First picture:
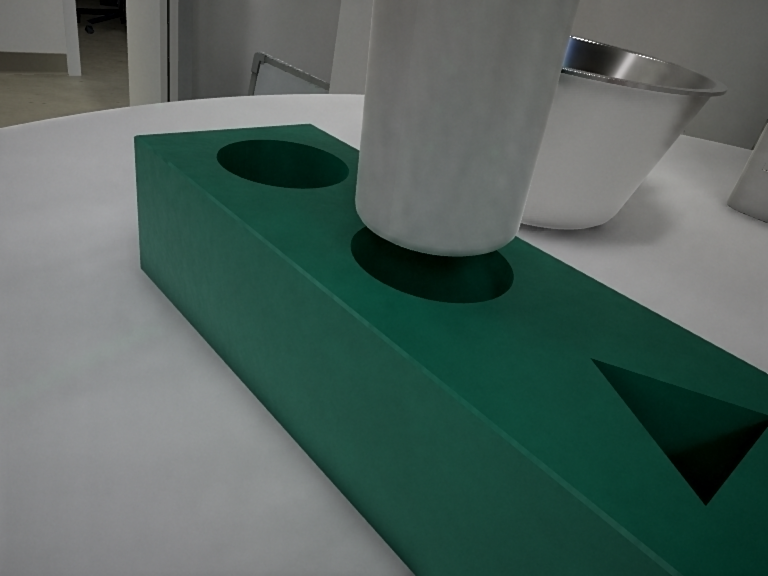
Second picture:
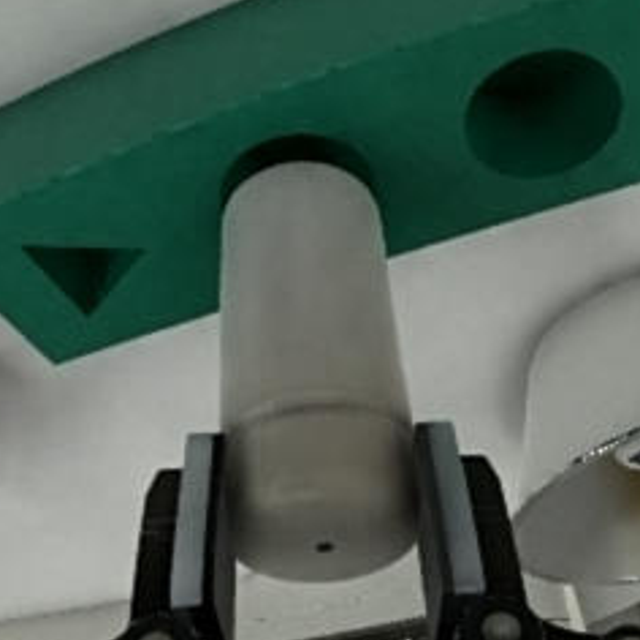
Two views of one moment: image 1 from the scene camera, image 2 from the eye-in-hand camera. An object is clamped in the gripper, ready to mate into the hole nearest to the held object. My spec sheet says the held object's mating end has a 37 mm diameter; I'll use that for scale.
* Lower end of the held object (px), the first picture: [435, 219]
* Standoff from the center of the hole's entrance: 0.98 cm
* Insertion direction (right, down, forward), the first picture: [-0.17, 0.84, 0.51]
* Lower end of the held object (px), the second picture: [300, 219]
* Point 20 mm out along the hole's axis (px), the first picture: [452, 177]
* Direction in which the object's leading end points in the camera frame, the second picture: [-0.06, -0.76, 0.65]
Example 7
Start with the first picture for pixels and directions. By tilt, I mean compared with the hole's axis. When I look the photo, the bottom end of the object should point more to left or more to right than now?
left
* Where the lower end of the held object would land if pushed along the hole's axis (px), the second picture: [298, 190]
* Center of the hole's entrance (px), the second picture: [298, 195]
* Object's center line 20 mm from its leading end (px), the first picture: [450, 133]
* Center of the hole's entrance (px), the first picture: [432, 256]
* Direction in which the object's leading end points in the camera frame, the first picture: [-0.11, 0.83, 0.54]
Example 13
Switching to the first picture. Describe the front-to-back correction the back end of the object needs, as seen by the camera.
Leaning away from the camera
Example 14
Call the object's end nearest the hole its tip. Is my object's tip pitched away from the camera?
Yes.
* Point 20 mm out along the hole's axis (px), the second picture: [303, 255]
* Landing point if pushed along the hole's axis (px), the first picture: [426, 257]
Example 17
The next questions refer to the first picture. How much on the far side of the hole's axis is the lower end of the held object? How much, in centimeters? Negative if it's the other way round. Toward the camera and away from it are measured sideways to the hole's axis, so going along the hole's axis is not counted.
-0.10
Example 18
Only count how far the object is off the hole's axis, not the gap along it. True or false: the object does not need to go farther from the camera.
False
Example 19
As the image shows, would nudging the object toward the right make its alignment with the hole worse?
No
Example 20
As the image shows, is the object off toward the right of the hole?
No
